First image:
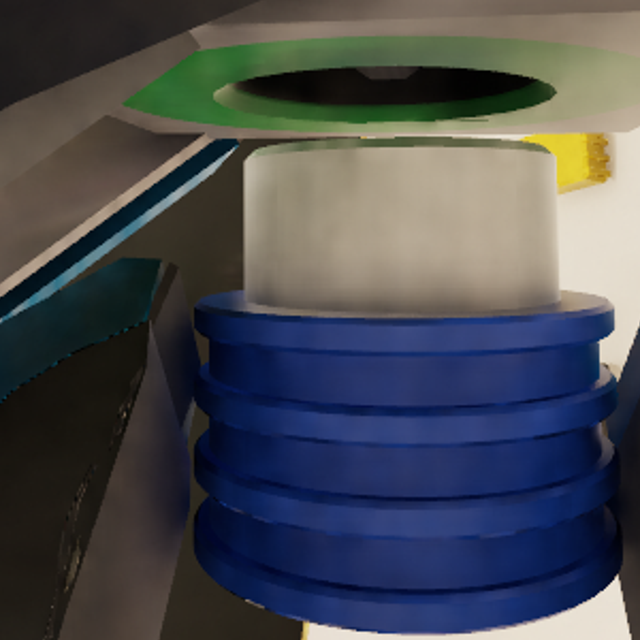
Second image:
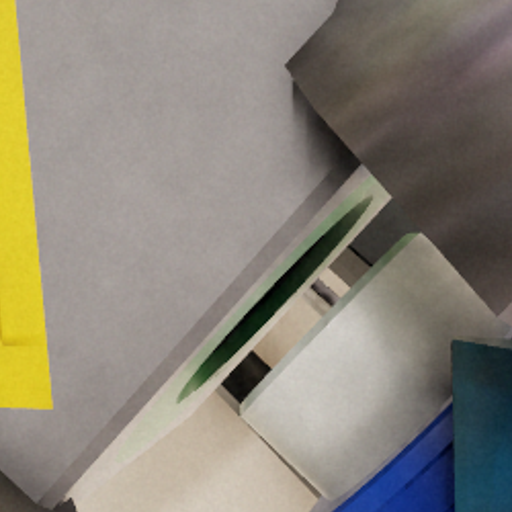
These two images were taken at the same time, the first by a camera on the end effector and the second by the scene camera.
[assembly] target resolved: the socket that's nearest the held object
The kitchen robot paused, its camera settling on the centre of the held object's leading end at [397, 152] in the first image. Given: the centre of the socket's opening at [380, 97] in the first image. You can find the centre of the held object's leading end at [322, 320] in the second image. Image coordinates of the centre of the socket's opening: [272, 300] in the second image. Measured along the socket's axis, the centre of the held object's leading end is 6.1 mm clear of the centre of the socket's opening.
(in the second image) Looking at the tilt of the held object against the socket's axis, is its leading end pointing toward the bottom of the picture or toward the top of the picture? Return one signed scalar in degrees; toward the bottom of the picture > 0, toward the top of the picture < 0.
0
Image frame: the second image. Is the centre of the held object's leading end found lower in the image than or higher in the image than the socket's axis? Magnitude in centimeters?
0.22 cm higher
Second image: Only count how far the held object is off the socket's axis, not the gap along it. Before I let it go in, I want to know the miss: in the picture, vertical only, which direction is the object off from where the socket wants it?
Up
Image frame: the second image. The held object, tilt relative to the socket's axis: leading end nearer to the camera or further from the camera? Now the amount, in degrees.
0 degrees
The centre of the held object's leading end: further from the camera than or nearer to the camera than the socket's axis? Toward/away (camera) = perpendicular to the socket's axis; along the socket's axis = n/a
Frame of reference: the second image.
Further
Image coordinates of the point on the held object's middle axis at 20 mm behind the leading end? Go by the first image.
[400, 345]
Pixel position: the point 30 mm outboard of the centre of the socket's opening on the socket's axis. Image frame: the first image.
[385, 381]
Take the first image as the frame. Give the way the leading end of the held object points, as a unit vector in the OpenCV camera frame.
[-0.01, -1.00, 0.07]
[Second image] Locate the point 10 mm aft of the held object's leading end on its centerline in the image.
[387, 377]
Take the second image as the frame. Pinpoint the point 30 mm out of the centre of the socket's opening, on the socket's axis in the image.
[472, 475]
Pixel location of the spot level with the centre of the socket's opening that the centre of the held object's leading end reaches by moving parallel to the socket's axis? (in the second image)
[284, 288]
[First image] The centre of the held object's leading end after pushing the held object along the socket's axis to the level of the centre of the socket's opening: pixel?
[396, 94]
